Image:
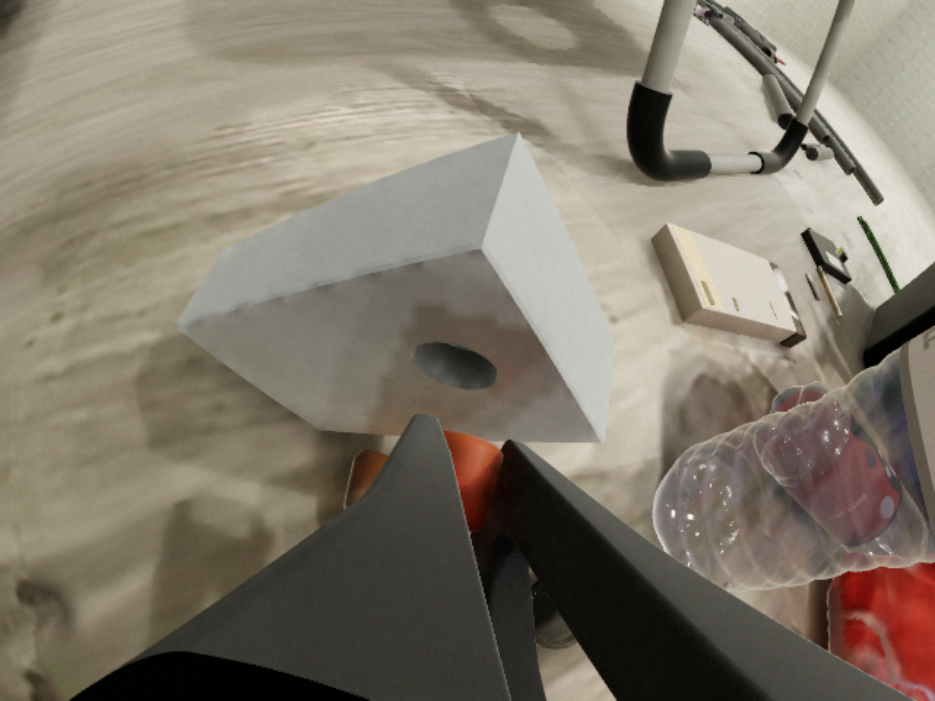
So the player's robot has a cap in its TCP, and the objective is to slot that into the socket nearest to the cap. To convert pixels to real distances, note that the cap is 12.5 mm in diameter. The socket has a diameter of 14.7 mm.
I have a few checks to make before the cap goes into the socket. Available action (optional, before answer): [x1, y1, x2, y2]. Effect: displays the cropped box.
[340, 280, 610, 550]
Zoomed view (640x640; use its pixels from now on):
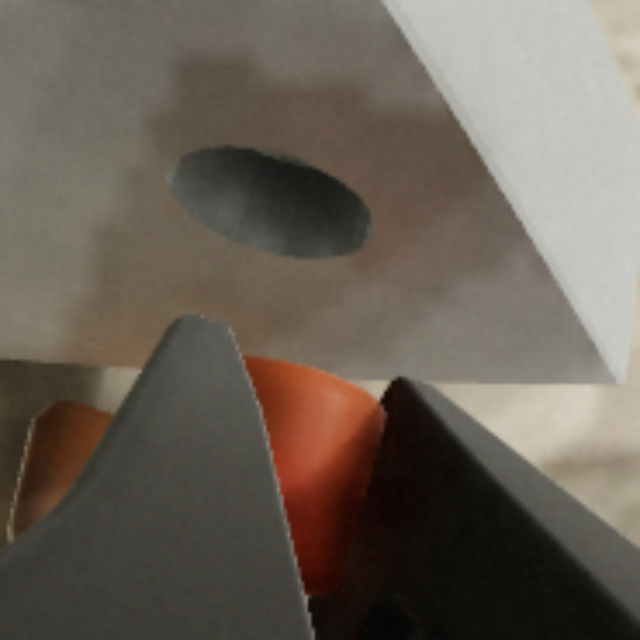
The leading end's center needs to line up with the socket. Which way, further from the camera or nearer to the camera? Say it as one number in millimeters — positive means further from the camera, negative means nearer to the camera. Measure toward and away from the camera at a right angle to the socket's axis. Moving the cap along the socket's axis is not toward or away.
-2
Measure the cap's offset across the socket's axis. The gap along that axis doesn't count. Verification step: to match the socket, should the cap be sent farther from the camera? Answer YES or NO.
NO
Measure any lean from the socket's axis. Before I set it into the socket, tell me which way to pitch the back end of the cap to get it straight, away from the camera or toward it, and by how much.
Toward the camera by 5°
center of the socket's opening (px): [269, 207]
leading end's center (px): [297, 383]
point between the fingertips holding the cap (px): [276, 422]
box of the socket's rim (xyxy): [167, 146, 374, 259]
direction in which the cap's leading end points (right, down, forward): [0.25, -0.87, 0.42]
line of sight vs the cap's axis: 77°
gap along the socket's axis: 11 mm
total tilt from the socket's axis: 5°
